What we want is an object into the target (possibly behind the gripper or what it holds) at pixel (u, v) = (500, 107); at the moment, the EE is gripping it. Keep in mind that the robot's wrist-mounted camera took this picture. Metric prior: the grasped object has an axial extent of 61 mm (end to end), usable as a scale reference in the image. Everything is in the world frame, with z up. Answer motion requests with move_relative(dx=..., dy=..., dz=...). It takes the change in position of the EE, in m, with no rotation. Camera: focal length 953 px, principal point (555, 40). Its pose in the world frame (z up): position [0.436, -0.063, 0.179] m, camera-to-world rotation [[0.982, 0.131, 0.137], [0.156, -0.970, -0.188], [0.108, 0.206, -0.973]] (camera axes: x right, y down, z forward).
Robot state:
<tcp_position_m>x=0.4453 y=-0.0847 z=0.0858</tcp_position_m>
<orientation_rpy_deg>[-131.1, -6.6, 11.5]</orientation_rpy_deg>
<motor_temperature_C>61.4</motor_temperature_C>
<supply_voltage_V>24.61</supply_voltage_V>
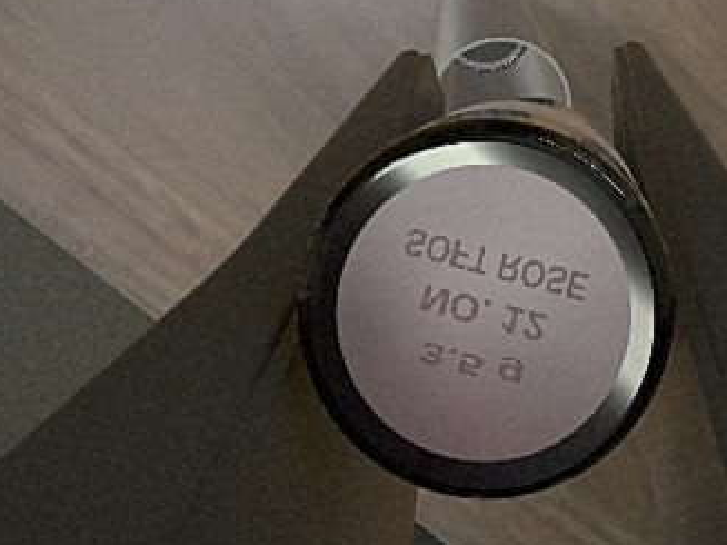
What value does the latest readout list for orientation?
[-131.1, -6.6, 11.5]
